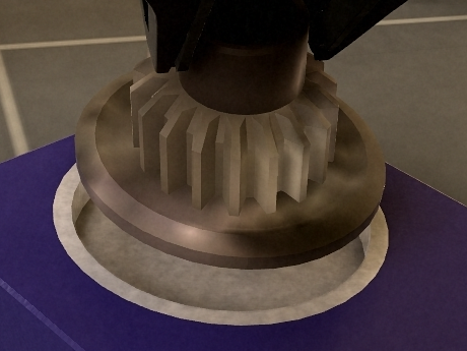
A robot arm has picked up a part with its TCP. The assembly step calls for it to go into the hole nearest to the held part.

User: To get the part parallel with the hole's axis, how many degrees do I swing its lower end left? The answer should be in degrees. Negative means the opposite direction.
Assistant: -1.1
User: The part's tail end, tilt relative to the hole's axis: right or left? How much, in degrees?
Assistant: Right, 1.1°
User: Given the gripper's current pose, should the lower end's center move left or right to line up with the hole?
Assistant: Left
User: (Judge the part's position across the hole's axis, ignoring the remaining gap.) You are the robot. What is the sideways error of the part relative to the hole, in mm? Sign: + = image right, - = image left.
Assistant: +1.2 mm
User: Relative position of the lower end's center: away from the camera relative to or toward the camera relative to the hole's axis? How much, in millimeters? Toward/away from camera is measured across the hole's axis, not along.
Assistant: Toward, 0.4 mm
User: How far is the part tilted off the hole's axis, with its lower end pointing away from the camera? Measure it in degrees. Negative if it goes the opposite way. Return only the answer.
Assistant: 6.8
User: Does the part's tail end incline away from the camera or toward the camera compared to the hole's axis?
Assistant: Toward
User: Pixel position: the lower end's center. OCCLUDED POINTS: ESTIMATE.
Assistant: (231, 163)
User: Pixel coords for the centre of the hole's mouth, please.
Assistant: (223, 210)
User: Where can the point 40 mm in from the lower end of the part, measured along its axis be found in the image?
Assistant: (245, 30)
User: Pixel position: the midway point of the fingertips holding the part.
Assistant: (241, 48)
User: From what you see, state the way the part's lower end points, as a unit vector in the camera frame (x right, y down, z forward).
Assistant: [-0.13, 0.70, 0.70]
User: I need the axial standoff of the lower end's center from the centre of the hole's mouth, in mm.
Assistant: 15.8 mm
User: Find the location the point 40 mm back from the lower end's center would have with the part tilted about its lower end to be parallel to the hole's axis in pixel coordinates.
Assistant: (242, 20)
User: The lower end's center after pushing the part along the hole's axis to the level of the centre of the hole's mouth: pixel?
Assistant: (227, 211)
